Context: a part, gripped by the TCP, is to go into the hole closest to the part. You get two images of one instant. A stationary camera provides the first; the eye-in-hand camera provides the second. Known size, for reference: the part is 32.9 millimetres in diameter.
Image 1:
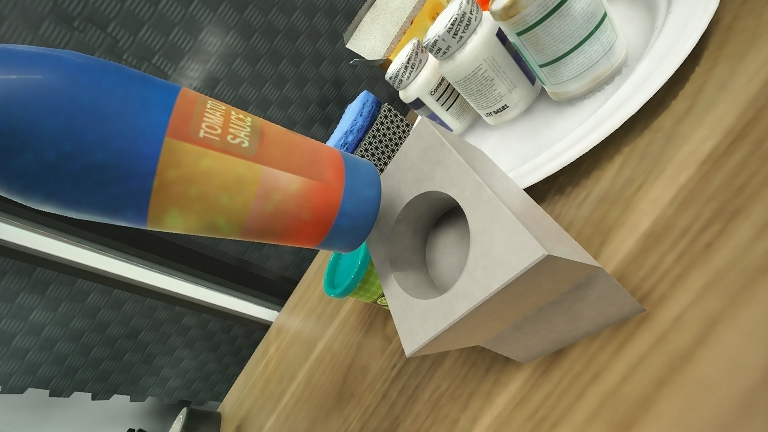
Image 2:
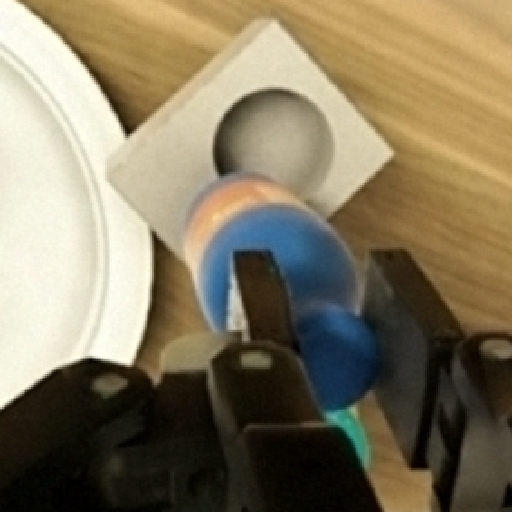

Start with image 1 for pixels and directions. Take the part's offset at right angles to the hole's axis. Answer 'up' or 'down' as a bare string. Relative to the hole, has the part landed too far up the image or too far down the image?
up
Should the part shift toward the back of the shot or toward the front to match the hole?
Toward the front
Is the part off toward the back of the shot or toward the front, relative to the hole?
Toward the back
